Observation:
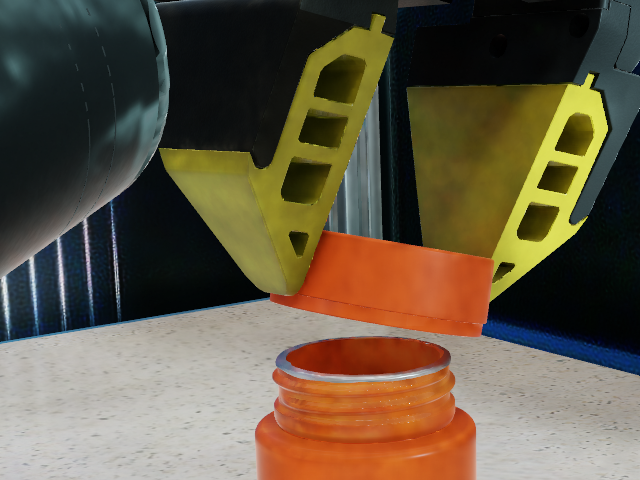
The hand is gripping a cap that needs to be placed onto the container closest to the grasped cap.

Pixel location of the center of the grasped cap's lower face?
(374, 318)
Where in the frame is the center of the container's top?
(363, 355)
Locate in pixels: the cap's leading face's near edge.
(379, 324)
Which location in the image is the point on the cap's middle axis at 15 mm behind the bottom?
(385, 254)
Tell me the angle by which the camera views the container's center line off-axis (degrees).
76.2 degrees
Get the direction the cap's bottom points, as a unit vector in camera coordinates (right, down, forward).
[-0.17, 0.99, 0.00]
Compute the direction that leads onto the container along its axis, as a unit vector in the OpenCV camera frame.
[0.03, 0.99, 0.16]
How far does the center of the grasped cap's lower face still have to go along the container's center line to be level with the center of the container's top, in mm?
8.9 mm
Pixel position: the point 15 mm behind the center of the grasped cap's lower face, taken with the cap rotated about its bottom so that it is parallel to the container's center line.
(372, 254)
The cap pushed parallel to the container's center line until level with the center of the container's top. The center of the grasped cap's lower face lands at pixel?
(375, 355)
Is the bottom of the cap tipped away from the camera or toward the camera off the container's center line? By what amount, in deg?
Toward, 9.4 degrees
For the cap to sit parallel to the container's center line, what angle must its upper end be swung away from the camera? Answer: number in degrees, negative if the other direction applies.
-9.4
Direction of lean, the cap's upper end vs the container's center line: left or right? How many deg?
Right, 11.3 degrees
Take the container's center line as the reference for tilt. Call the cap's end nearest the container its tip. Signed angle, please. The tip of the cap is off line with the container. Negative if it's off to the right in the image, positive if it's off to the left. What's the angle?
11.3°
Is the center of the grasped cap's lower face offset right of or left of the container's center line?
Right
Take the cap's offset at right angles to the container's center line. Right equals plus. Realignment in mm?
-2.9 mm
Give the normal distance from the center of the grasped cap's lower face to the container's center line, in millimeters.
3.0 mm
